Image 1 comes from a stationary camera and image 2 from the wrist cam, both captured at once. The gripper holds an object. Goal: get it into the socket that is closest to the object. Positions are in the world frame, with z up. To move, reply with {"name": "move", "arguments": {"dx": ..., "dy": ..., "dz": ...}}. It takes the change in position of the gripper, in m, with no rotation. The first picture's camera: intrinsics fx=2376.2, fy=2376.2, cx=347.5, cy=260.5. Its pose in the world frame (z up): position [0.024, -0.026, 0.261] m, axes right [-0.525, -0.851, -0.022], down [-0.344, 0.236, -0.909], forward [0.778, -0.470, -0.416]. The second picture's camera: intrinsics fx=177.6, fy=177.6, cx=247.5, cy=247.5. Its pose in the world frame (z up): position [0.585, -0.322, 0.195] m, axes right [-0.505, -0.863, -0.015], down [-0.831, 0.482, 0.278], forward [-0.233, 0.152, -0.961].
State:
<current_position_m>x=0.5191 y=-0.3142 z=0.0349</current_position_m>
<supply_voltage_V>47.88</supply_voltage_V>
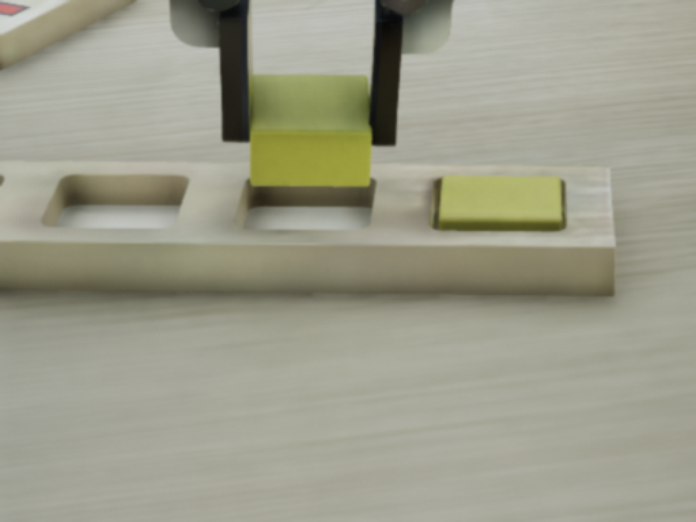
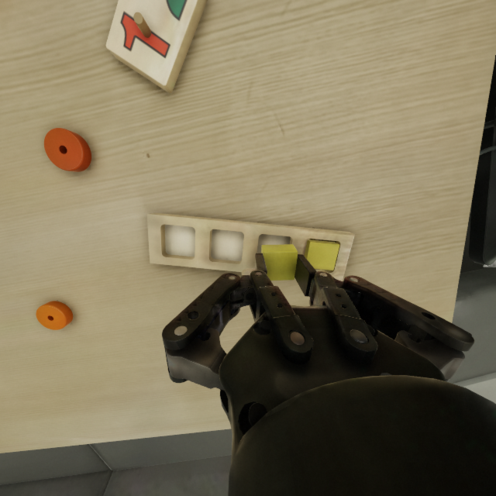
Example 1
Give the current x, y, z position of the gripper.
x=0.5191 y=-0.3142 z=0.0349
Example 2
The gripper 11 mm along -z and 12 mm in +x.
{"name": "move", "arguments": {"dx": 0.0120, "dy": 0.0000, "dz": -0.0110}}
